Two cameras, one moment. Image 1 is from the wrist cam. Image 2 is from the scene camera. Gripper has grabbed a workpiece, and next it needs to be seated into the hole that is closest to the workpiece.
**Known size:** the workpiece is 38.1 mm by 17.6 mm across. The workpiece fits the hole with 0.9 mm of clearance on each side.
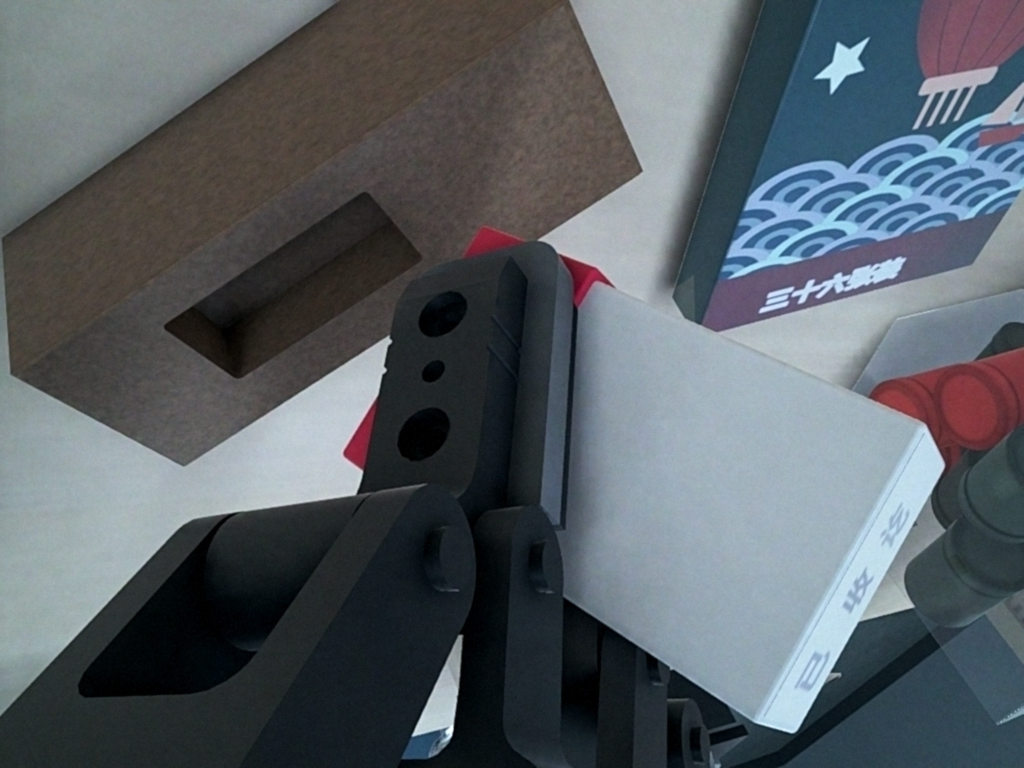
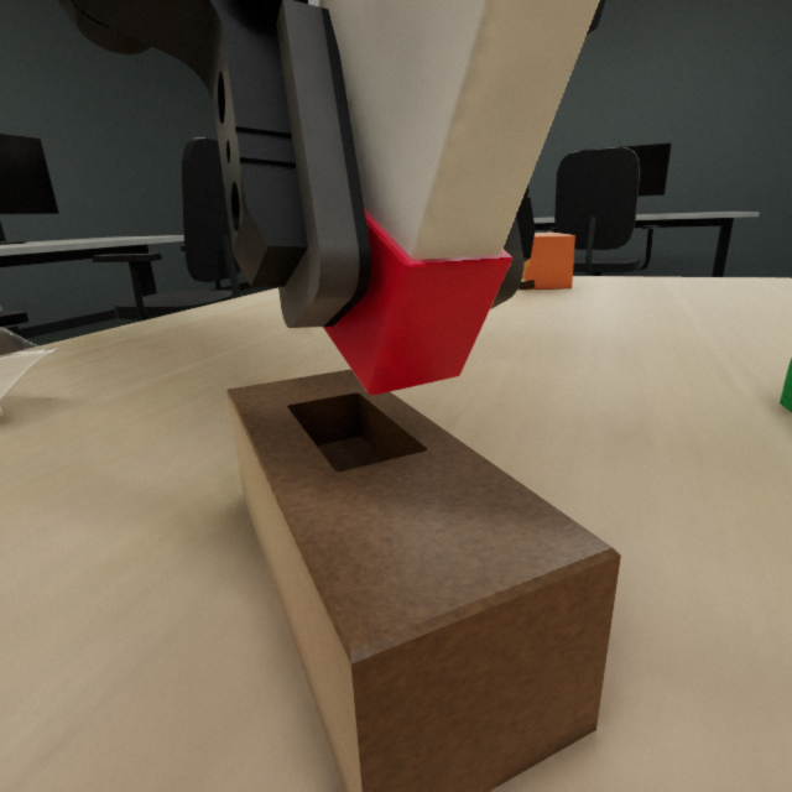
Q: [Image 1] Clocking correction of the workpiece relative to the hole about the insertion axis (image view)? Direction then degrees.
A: CW 8.1 deg
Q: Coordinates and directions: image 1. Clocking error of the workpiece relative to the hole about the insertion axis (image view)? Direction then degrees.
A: CCW 8.1 deg
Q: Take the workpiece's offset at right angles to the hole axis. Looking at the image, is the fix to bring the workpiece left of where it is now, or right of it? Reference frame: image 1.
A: The fix is to bring it left.
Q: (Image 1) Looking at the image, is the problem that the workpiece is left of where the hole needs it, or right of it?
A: It's right of it.
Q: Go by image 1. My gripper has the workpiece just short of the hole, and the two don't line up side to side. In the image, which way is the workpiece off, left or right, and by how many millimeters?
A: Right, 17.5 mm
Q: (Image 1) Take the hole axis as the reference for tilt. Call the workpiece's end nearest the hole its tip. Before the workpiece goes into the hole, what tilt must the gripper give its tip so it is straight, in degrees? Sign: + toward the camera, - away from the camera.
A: +14.4°
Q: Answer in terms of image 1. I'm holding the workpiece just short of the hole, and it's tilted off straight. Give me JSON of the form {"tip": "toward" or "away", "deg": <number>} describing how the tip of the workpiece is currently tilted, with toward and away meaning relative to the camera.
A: {"tip": "away", "deg": 14.4}
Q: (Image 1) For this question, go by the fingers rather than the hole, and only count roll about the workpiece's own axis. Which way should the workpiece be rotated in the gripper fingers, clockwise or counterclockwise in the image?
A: Clockwise
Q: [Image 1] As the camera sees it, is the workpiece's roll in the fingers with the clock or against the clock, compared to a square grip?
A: against the clock
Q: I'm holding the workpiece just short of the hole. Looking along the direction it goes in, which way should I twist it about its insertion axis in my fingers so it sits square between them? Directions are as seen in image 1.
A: Clockwise
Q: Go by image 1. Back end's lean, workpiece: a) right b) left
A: a
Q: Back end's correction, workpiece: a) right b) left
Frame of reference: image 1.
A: b
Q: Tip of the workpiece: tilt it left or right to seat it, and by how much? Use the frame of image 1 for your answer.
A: Right by 24.5°
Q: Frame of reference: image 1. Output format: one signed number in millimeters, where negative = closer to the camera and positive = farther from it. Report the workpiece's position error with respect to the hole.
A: -3.4
